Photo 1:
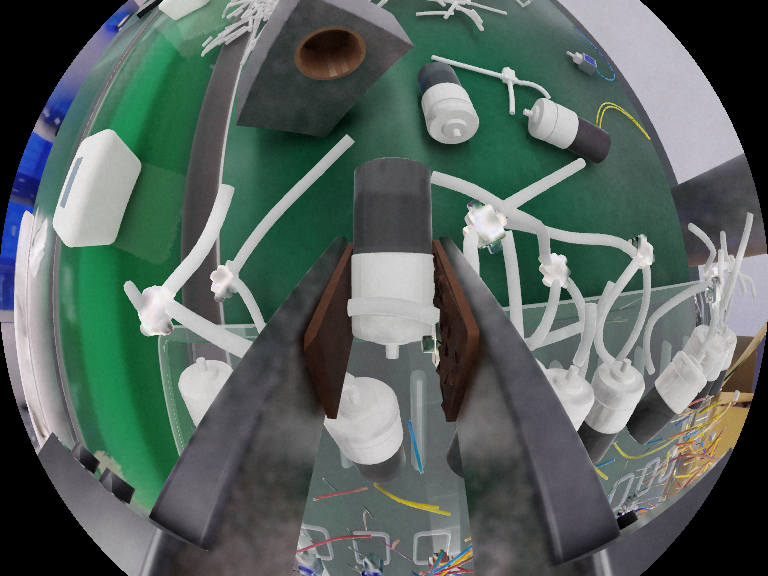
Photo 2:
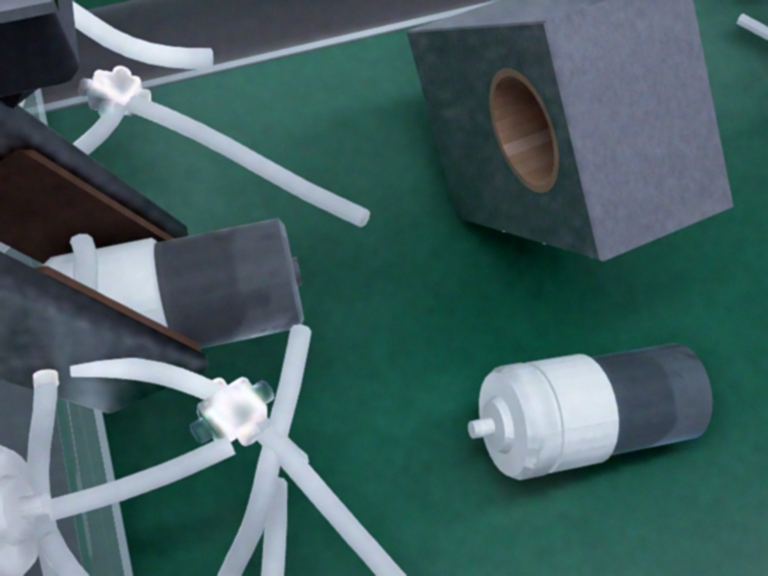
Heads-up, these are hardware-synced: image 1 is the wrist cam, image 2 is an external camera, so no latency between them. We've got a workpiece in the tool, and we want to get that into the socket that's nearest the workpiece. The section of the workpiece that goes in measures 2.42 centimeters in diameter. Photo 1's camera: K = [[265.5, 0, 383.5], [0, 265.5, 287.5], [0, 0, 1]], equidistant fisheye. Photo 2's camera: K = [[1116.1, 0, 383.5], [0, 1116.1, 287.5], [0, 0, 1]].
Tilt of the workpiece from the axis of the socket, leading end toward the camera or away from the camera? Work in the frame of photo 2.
Toward

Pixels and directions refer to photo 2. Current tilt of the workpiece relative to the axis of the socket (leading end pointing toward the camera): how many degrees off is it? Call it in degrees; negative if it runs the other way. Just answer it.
+13

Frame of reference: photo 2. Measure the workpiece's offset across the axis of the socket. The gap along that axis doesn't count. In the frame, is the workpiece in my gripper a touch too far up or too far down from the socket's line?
down

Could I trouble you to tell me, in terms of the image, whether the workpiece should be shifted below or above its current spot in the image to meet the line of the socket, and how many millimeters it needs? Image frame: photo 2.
Above, 11.5 mm
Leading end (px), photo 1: (392, 167)
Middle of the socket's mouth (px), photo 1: (330, 54)
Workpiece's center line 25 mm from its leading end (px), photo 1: (392, 242)
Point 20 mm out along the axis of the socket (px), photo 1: (337, 81)
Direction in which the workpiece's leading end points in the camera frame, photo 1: [0.00, -1.00, -0.05]
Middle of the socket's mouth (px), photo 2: (522, 131)
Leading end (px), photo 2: (299, 270)
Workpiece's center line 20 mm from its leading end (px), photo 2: (208, 289)
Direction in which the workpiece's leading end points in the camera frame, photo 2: [0.98, -0.20, 0.07]
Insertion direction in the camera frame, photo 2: [0.89, -0.36, 0.28]
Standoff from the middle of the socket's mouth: 61.2 mm
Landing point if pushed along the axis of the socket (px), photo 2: (538, 178)
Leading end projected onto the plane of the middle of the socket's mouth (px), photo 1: (355, 59)
